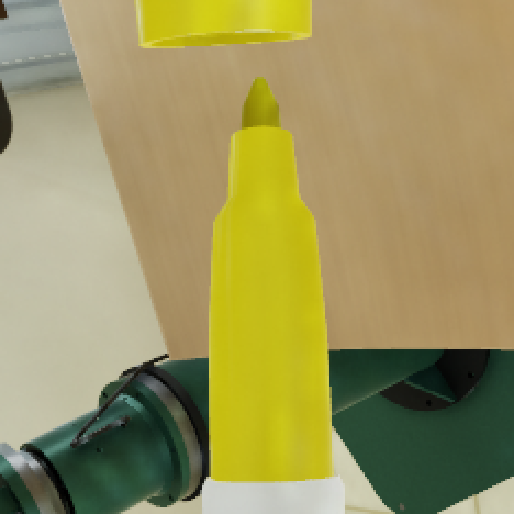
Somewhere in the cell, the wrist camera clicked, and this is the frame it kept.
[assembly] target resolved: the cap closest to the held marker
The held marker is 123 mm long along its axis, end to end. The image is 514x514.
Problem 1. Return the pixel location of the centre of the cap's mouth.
[225, 38]
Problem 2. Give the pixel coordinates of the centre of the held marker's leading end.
[259, 79]
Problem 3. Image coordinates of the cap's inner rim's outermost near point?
[223, 32]
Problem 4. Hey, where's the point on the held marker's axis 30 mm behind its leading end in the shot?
[270, 405]
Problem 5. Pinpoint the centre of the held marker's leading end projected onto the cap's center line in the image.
[227, 79]
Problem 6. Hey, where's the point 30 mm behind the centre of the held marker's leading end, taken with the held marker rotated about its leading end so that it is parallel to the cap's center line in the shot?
[271, 377]
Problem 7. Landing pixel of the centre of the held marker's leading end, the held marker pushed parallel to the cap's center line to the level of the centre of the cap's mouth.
[258, 42]
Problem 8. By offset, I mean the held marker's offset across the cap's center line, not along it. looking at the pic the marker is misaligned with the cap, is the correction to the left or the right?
to the left
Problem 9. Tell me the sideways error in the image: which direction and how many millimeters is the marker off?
Right, 2.6 mm
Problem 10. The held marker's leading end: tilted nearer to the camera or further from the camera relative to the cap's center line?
further
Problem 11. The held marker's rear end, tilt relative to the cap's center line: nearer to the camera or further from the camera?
nearer
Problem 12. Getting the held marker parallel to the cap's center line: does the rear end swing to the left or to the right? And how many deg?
right, 1°
